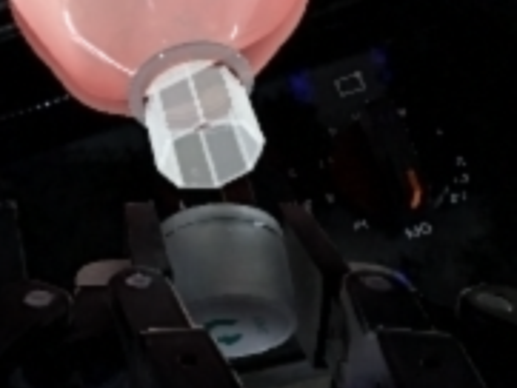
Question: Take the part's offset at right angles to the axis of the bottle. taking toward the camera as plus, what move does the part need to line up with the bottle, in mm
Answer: +14.2 mm
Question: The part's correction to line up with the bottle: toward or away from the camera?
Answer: Toward
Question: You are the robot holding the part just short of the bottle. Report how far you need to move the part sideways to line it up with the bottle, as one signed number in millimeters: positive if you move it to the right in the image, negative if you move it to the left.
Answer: +4.5 mm
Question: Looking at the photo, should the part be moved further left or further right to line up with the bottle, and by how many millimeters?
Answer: Further right, 4.5 mm
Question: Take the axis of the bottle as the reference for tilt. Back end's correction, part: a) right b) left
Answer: a
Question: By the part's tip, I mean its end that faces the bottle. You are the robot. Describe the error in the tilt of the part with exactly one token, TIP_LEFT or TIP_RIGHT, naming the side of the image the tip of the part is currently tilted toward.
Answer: TIP_RIGHT
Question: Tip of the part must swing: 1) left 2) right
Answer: 1
